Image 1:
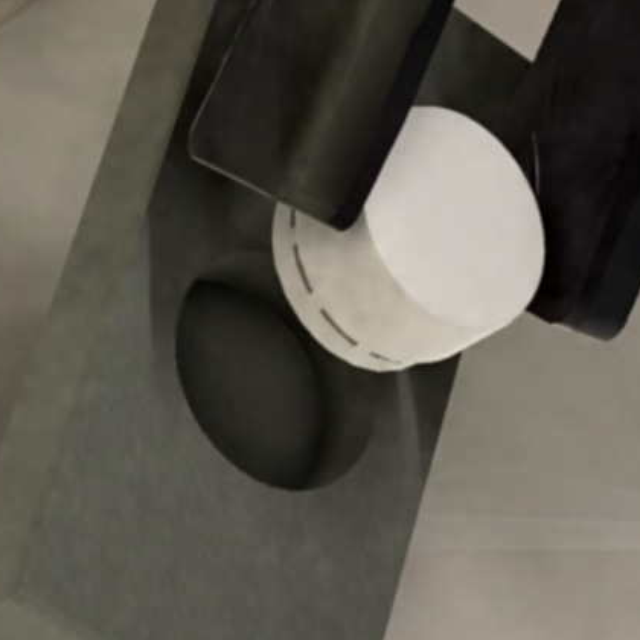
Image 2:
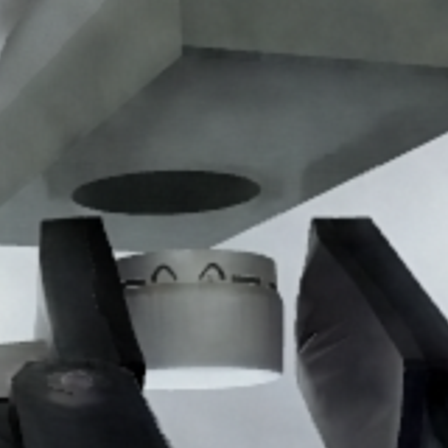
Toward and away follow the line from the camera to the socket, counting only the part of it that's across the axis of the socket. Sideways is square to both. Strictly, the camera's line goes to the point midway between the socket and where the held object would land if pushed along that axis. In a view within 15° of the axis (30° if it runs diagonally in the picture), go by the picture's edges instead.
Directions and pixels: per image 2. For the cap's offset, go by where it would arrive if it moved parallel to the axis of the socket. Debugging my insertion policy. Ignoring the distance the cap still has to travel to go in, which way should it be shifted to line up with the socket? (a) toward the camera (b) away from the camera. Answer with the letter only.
b
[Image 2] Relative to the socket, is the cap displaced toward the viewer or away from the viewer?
Toward the viewer
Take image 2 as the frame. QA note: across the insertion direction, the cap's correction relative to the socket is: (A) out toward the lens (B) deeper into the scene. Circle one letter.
B
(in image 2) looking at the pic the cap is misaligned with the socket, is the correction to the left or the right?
to the left
